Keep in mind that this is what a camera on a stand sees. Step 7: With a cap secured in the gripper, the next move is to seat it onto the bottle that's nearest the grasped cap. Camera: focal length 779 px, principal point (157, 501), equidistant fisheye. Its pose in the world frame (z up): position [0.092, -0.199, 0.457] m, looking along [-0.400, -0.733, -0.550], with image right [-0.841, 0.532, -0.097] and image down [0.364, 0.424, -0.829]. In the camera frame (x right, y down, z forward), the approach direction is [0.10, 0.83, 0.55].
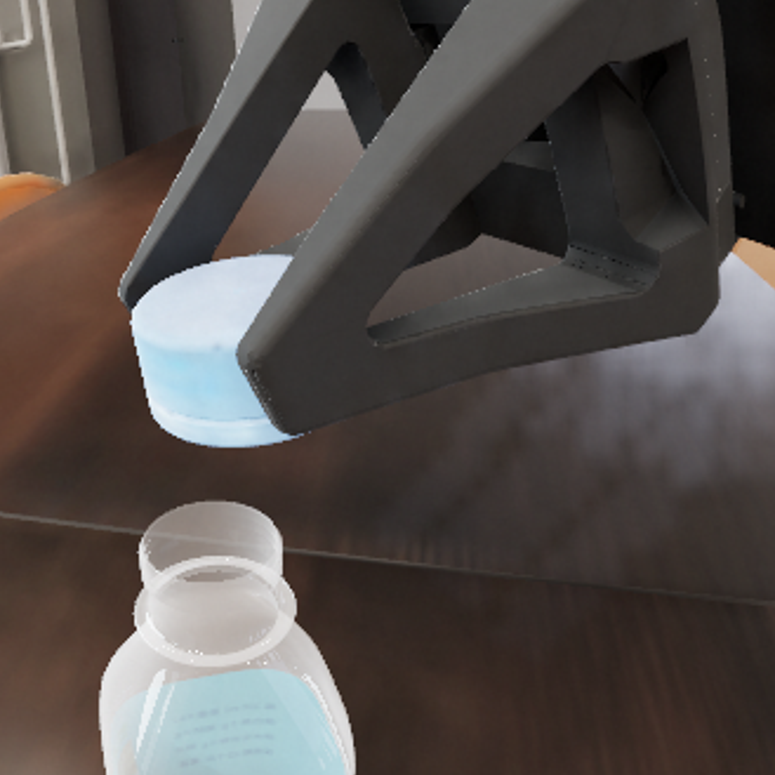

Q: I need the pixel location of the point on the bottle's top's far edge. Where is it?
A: (209, 501)
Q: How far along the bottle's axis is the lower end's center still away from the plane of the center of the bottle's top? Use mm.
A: 36.9 mm
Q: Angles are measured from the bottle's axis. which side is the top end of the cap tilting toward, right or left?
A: left
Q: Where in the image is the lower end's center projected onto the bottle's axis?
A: (195, 358)
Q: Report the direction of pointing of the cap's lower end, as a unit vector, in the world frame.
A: [-0.12, 0.01, -0.99]
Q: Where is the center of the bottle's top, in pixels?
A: (210, 541)
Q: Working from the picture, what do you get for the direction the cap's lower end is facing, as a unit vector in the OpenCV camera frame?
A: [0.20, 0.78, 0.59]
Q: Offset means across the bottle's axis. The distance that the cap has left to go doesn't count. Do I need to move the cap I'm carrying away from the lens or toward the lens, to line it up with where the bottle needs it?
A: I need to move it away from the lens.
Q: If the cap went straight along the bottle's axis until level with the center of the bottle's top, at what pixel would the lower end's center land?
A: (260, 584)
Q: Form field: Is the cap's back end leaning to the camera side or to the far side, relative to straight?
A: The back end leans 3° to the camera side.
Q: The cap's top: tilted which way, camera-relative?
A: Toward the camera.
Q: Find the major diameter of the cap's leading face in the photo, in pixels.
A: 209 px
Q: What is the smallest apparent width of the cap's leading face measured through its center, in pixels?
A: 103 px
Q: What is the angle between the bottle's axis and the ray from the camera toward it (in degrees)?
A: 53 deg
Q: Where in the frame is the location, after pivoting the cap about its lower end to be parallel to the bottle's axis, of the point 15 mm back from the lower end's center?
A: (249, 292)
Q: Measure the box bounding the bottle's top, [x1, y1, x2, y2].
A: [138, 501, 282, 588]
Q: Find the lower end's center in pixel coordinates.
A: (254, 389)
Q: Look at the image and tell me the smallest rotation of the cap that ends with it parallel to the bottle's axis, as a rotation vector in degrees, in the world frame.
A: [-1, -7, 0]
